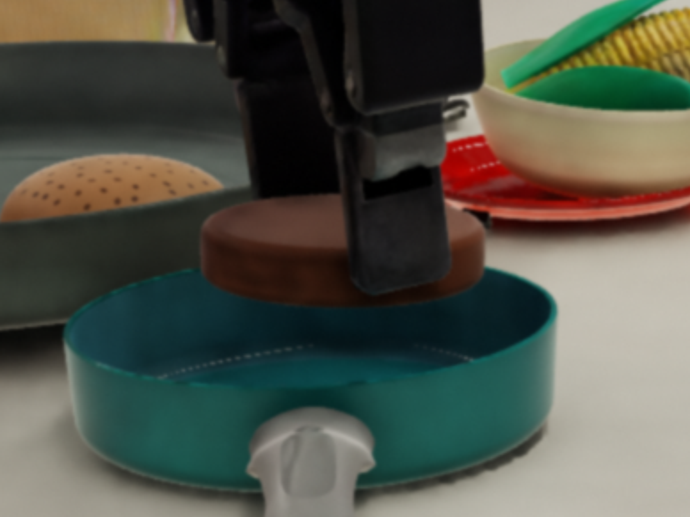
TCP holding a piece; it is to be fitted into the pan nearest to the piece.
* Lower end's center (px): [341, 277]
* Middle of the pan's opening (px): [308, 317]
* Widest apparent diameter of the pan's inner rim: 481 px
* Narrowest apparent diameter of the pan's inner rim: 127 px
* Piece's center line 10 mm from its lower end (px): [342, 235]
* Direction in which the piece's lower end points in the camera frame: [0.01, 0.96, 0.26]
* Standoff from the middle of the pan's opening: 8.5 mm
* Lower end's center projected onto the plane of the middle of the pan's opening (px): [343, 313]
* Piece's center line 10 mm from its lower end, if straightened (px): [339, 235]
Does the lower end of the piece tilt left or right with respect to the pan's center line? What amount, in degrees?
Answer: Left, 3.3°
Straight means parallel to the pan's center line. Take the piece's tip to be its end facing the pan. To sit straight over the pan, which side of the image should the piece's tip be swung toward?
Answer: Right
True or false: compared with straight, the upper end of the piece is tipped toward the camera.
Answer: False
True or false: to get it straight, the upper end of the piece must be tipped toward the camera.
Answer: True
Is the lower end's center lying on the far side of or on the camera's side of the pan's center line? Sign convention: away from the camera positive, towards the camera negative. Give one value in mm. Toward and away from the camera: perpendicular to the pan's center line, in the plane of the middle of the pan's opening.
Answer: +1.8
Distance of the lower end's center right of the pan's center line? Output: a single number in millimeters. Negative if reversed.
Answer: +7.9
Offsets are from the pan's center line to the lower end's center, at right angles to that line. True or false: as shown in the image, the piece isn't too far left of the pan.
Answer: True
